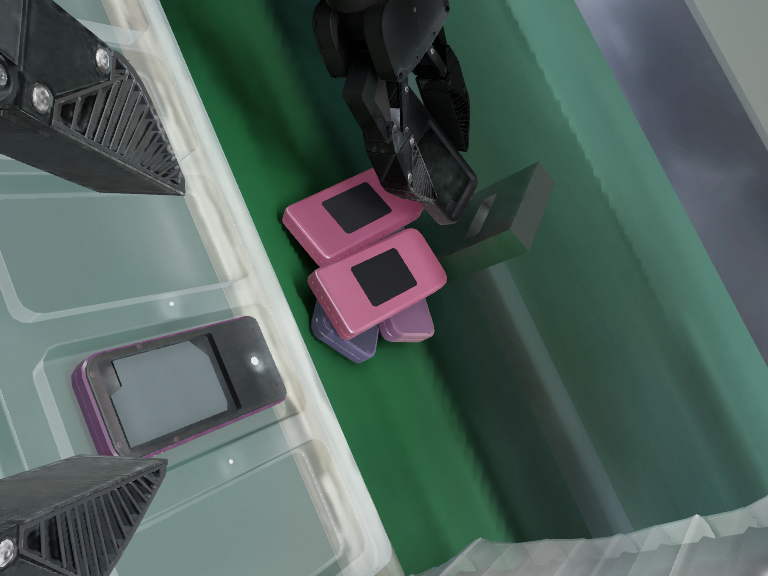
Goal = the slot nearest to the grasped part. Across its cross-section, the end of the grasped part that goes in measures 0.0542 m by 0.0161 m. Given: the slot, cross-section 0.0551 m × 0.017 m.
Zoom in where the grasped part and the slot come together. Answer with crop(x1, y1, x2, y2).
crop(340, 60, 580, 300)
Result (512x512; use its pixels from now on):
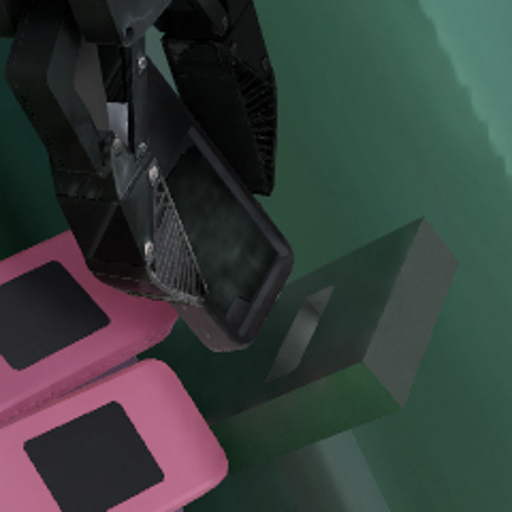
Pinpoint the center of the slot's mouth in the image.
(300, 332)
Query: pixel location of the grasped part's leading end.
(260, 309)
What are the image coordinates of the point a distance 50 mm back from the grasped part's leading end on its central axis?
(187, 218)
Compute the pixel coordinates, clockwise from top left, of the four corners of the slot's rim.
(304, 297), (336, 282), (296, 369), (263, 384)
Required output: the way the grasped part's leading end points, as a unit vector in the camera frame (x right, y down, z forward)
[0.60, 0.61, 0.51]
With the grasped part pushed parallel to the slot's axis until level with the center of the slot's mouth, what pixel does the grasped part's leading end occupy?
(291, 345)
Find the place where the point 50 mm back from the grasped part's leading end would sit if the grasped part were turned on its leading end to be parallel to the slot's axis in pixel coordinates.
(179, 214)
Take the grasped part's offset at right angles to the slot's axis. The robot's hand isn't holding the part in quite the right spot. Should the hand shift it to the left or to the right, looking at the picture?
It should shift it to the right.
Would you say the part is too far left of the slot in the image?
Yes
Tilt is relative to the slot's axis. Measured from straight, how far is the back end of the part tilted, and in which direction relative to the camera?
10°, toward the camera
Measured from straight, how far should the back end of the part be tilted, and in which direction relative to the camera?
10°, away from the camera
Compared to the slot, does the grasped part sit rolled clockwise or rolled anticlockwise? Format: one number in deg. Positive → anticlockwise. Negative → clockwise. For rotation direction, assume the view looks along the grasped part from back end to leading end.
-12
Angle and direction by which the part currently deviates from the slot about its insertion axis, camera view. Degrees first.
12° clockwise
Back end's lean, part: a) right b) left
a
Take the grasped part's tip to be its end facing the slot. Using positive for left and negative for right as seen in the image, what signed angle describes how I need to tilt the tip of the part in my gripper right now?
-2°
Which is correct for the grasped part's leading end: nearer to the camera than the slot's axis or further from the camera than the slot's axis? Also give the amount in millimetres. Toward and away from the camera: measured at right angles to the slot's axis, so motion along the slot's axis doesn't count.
Hard to tell from this view: probably between 7.0 mm nearer and 3.0 mm further. A closer look or another angle would help.
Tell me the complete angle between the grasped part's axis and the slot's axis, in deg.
10 degrees
